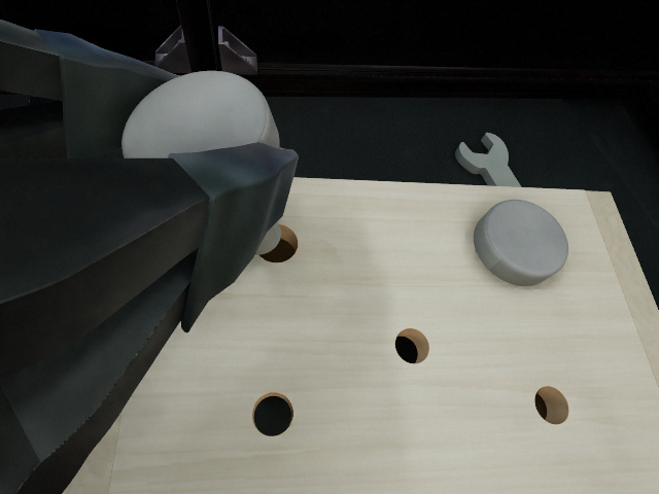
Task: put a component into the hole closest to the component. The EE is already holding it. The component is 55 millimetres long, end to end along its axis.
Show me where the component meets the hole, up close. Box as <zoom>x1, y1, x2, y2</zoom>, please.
<zoom>200, 200, 320, 320</zoom>
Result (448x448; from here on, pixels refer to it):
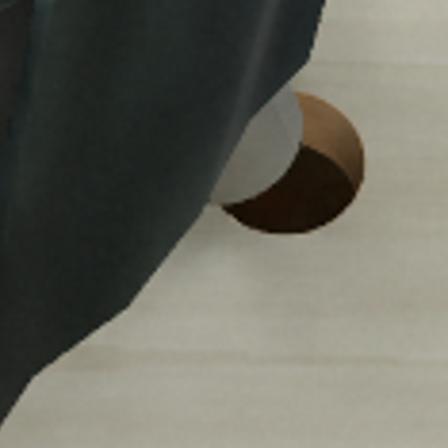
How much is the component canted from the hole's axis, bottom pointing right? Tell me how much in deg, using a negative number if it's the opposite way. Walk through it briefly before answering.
Bottom at (227, 135)
10 mm back along its center line: (195, 83)
If it were straight, that would be at (224, 82)
The difference has a component of 28.7 px left
At about 11.82 px/mm, that's 28.7 / 11.82 = 2.4 mm
Its top leans asin(2.4 / 10) = 14° that way, so its bottom points right
So: 14
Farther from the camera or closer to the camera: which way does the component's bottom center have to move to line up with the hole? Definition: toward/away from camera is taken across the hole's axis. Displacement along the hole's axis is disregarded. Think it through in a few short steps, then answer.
Bottom at (227, 135), hole at (284, 160)
Gap along the axis ≈ 10.6 mm
Pushed straight in, it lands at (229, 184)
Its miss has a component of 22.8 px closer to the camera
Scale that way ≈ 9.11 px/mm
Offset = 22.8 / 9.11 = 2.5 mm
So: Farther
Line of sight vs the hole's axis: 26 degrees
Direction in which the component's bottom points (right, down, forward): [0.11, 0.42, 0.90]
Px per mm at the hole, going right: 10.1
